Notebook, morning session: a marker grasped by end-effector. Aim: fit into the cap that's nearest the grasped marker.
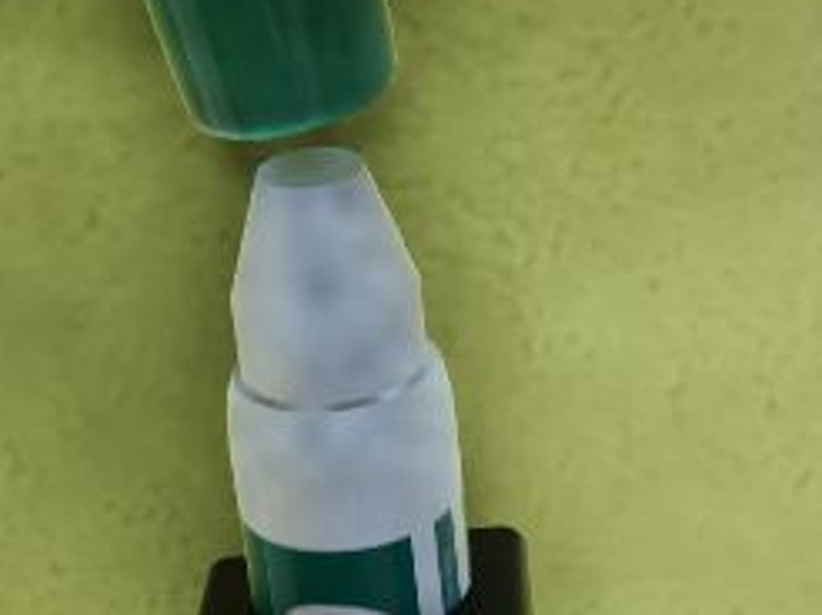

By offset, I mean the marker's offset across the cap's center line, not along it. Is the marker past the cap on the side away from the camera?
No
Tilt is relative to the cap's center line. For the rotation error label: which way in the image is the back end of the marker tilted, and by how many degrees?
Left, 7°
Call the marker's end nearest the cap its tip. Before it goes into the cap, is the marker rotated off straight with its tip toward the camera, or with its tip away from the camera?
It's rotated with its tip away from the camera.
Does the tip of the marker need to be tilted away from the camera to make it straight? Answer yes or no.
no
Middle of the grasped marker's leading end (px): (310, 167)
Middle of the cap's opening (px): (294, 91)
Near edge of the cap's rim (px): (304, 129)
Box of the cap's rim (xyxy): [198, 50, 390, 136]
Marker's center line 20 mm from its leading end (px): (339, 403)
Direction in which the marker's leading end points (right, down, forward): [-0.07, -0.91, -0.40]
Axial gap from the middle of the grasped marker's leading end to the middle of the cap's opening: 5 mm
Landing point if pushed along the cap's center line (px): (295, 110)
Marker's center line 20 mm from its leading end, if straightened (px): (369, 391)
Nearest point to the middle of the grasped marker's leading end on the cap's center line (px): (309, 148)
